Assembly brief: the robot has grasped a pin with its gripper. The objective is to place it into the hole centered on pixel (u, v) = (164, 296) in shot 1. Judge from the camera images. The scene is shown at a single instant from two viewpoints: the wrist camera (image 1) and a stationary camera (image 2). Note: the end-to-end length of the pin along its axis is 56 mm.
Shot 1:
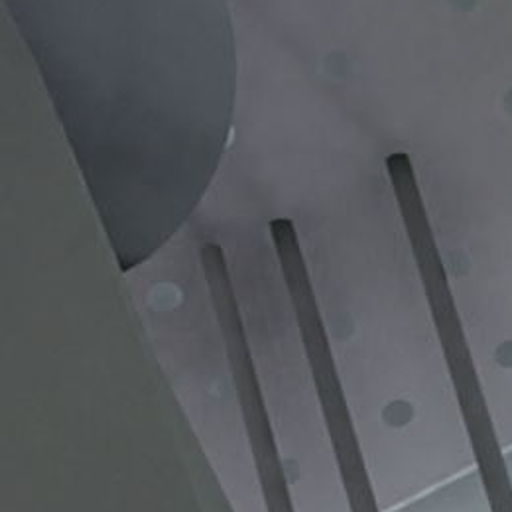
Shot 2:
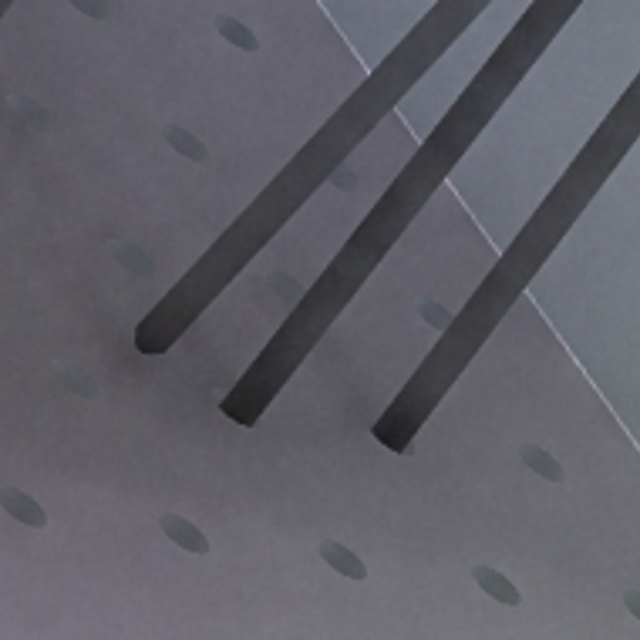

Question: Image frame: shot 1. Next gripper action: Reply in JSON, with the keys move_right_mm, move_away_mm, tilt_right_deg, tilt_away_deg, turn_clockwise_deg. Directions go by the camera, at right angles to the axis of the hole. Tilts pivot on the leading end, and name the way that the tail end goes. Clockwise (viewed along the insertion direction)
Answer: {"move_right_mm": -3.9, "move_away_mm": 4.0, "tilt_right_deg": -2, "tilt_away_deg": -7, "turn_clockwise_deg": 0}
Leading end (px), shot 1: (209, 247)
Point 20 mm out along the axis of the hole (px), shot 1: (194, 459)
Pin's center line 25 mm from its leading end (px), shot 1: (273, 482)
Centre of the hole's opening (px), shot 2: (77, 379)
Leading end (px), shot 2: (142, 347)
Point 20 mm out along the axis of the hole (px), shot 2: (336, 32)
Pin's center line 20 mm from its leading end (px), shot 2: (424, 44)
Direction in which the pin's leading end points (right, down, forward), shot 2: [-0.62, 0.62, 0.47]
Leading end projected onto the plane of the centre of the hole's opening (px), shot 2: (134, 358)
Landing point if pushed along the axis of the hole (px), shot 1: (208, 242)

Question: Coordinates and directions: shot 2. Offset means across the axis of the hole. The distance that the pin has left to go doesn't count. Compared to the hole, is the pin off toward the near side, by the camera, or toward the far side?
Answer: Toward the far side, 5.4 mm.

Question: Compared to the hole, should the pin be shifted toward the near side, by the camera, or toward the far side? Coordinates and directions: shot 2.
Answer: Toward the near side, 5.4 mm.
